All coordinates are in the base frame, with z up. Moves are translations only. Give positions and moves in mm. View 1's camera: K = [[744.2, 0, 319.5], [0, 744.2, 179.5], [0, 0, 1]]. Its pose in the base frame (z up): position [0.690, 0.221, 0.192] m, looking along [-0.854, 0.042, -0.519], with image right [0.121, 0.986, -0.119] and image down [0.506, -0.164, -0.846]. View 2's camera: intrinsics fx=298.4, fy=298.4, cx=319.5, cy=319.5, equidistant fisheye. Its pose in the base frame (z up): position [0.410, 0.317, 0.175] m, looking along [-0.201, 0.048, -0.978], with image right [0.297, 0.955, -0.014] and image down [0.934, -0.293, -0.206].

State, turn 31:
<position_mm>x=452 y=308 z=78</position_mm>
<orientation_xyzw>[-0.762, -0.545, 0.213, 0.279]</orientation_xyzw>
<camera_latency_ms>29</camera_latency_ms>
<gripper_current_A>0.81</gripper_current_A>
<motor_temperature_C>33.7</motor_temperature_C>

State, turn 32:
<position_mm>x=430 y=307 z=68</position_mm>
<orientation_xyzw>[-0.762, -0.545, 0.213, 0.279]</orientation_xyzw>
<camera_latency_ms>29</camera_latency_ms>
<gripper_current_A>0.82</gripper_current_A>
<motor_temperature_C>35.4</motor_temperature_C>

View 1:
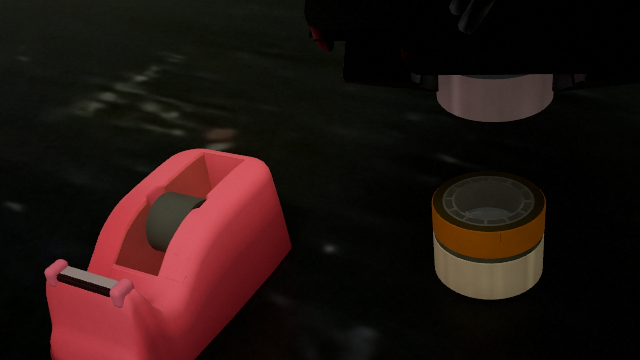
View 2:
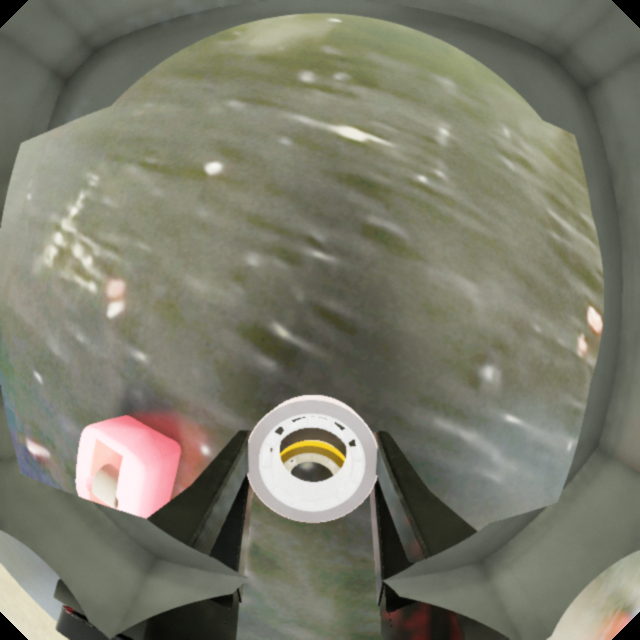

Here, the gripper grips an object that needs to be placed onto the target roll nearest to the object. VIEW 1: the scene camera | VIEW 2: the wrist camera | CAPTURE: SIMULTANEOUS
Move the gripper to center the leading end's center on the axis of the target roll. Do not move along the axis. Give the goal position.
x=454 y=297 z=68

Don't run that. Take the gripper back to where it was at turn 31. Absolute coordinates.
x=452 y=308 z=78
